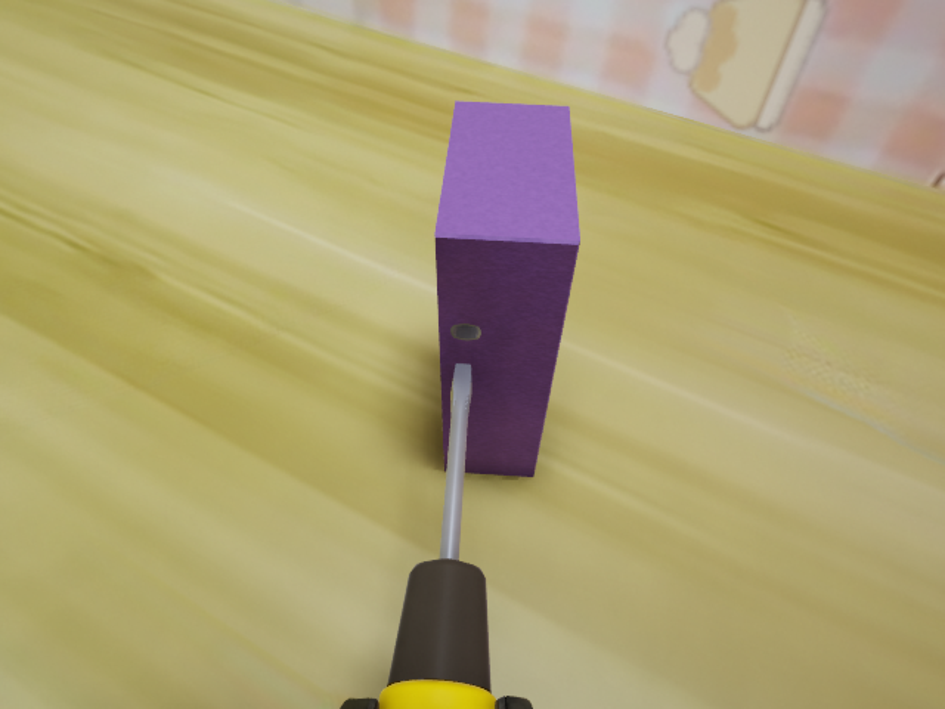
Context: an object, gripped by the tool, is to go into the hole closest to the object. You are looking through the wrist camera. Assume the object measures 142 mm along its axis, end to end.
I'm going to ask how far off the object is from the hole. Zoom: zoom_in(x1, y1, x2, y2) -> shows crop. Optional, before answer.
zoom_in(350, 270, 590, 510)
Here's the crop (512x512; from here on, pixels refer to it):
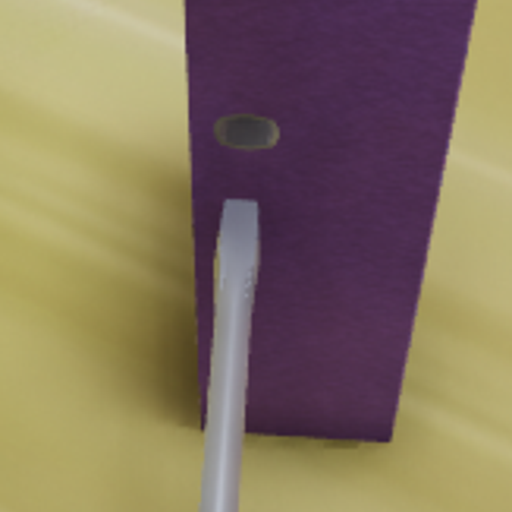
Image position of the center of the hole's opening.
[246, 132]
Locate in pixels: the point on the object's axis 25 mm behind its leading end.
[225, 415]
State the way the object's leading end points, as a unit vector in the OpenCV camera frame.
[0.05, -0.75, 0.66]
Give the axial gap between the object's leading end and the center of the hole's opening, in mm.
6 mm
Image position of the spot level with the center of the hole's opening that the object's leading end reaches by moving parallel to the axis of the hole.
[245, 155]
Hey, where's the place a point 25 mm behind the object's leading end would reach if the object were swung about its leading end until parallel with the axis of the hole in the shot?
[222, 419]
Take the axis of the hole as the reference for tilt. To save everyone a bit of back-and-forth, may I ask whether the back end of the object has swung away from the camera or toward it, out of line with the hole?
Toward
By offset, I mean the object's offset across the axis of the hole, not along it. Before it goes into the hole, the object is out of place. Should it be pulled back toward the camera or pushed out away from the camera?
Pulled back
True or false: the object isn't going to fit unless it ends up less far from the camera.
True
